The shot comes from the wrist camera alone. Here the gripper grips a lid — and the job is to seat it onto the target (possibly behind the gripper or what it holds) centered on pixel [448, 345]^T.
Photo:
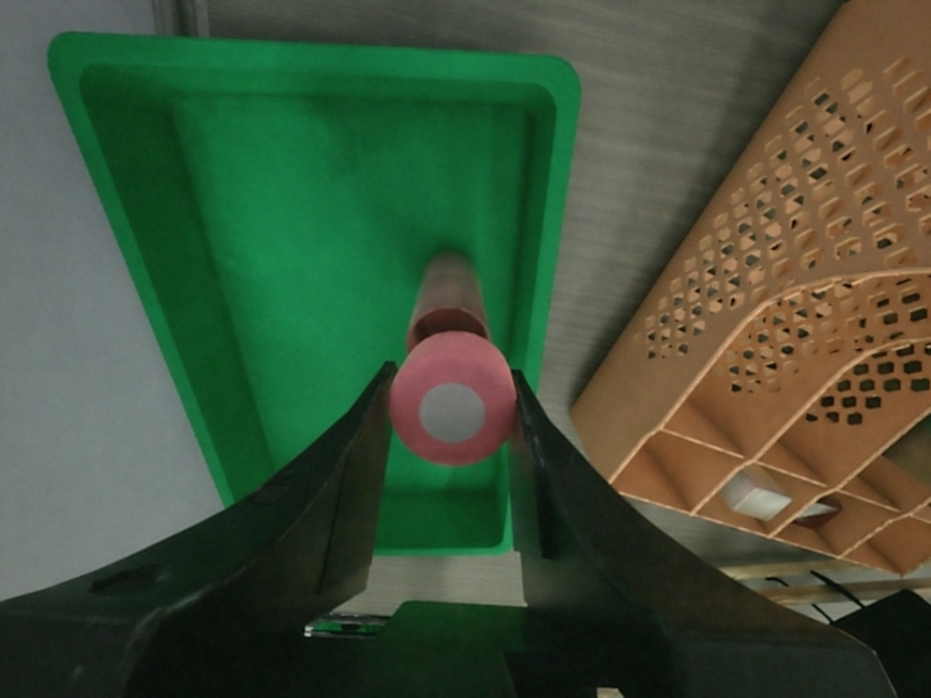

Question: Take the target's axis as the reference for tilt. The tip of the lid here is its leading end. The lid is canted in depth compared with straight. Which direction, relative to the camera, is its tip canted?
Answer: Away from the camera

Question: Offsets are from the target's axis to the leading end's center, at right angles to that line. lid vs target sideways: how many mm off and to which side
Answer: 3 mm, right

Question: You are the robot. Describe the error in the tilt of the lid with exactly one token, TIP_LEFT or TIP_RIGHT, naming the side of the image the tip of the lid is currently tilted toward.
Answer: TIP_RIGHT
